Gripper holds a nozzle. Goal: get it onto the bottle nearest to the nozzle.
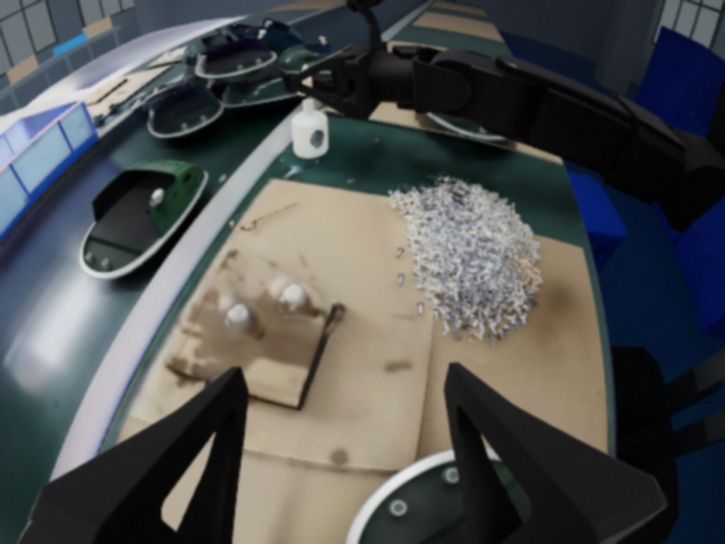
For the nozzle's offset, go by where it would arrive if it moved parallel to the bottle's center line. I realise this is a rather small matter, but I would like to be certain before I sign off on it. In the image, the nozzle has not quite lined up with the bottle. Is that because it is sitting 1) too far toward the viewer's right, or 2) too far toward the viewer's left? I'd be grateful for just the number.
2
